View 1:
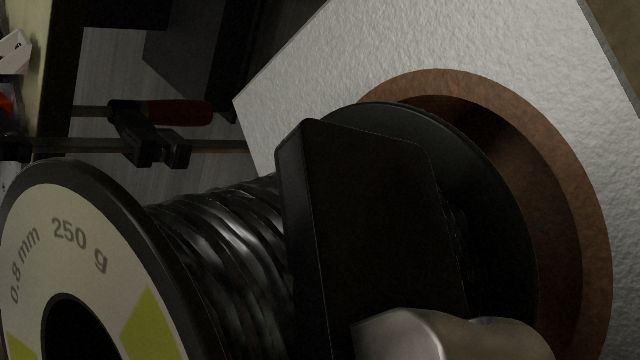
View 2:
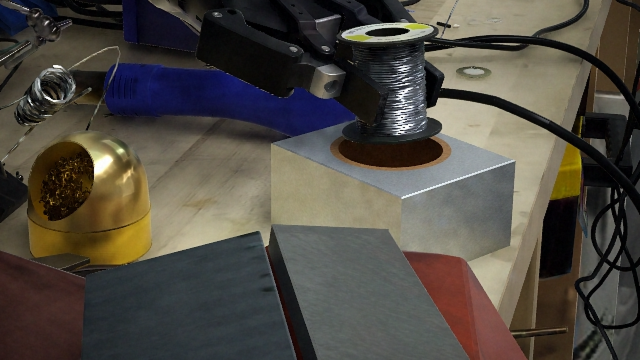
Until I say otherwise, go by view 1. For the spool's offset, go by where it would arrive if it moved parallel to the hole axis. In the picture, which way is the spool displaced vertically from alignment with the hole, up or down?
Up
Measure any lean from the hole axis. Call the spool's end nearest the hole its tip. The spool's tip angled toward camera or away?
away
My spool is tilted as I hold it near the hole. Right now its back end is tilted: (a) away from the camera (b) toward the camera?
b
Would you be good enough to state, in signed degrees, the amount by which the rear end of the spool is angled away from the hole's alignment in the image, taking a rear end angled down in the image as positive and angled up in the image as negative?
+6°
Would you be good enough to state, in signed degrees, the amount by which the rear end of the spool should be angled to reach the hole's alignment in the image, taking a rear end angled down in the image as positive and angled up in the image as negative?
-6°
